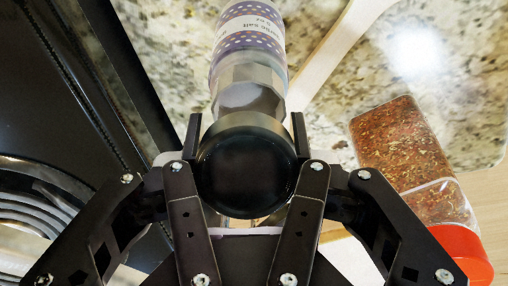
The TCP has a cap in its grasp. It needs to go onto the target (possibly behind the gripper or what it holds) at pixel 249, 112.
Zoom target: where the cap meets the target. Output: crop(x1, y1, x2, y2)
crop(170, 60, 340, 230)
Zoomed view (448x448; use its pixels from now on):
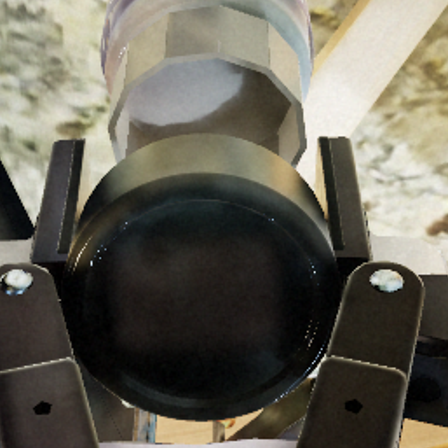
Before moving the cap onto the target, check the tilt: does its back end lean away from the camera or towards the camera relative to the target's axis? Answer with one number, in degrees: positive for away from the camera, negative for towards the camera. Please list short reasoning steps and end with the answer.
If it were straight, the cap would be seen about 42° from end-on
It's seen about 25° from end-on
Its back end leans 42 - 25 = 17° towards the camera, so its leading end points away from the camera
Answer: -17
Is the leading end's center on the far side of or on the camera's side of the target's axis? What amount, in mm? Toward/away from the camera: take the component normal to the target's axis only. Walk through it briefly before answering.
Leading end at [205, 251], target at [208, 137]
Gap along the axis ≈ 30.7 mm
Pushed straight on, it lands at [207, 147]
Its miss has a component of 9.5 px away from the camera
Scale that way ≈ 4.12 px/mm
Offset = 9.5 / 4.12 = 2.3 mm
Answer: far side, 2.3 mm
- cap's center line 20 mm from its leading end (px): [203, 304]
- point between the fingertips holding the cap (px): [204, 173]
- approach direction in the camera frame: [0.00, -0.64, 0.76]
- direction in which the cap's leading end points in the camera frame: [0.00, -0.40, 0.92]
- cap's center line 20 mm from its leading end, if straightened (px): [203, 333]
